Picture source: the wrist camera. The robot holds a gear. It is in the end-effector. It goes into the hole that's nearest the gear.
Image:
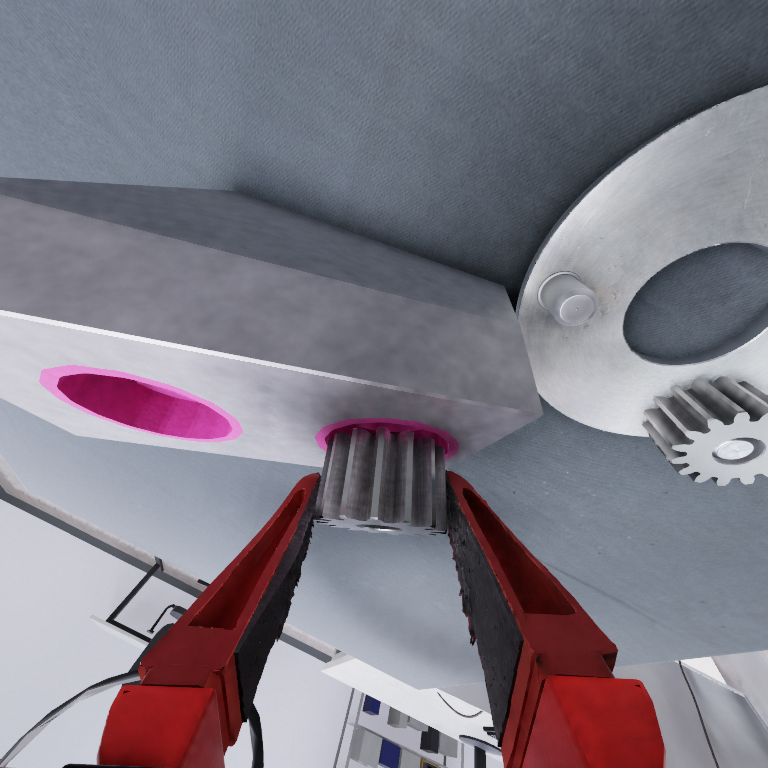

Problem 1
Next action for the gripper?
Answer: It's lined up and straight, so push it straight in.
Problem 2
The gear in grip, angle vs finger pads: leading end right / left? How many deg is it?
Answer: right, 2°
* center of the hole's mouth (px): (386, 447)
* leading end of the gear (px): (386, 450)
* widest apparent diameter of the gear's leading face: 116 px
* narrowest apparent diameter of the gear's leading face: 40 px
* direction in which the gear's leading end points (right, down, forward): [0.08, -0.84, 0.54]
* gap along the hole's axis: 1 mm
